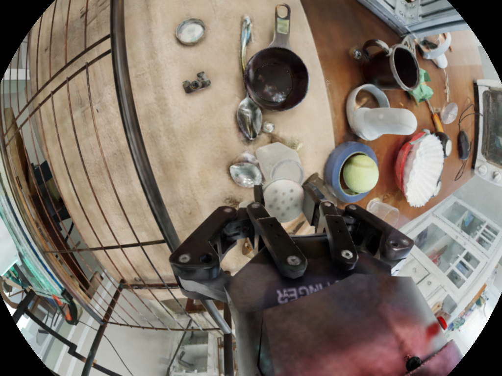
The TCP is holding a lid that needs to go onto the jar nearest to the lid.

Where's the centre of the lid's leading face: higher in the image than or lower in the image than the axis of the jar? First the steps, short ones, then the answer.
Leading end at (280, 197), jar at (289, 177)
Gap along the axis ≈ 23.7 mm
Pushed straight on, it lands at (274, 188)
Its miss has a component of 10.9 px toward the bottom of the picture
Scale that way ≈ 0.89 px/mm
Offset = 10.9 / 0.89 = 12.2 mm
So: lower

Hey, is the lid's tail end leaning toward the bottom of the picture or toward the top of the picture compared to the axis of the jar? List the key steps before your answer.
Leading end at (280, 197)
10 mm back along its center line: (282, 200)
If it were straight, that would be at (282, 202)
The difference has a component of 2.1 px toward the top of the picture
At about 1.01 px/mm, that's 2.1 / 1.01 = 2.1 mm
Its tail end leans asin(2.1 / 10) = 12° that way, so its leading end points toward the bottom of the picture
So: up

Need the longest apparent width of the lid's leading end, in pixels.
43

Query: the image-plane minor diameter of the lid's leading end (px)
40

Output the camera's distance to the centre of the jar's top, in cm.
19.8 cm

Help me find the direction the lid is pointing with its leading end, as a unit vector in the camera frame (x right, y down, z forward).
[-0.04, -0.16, 0.99]

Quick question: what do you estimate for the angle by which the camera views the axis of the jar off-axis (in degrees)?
25
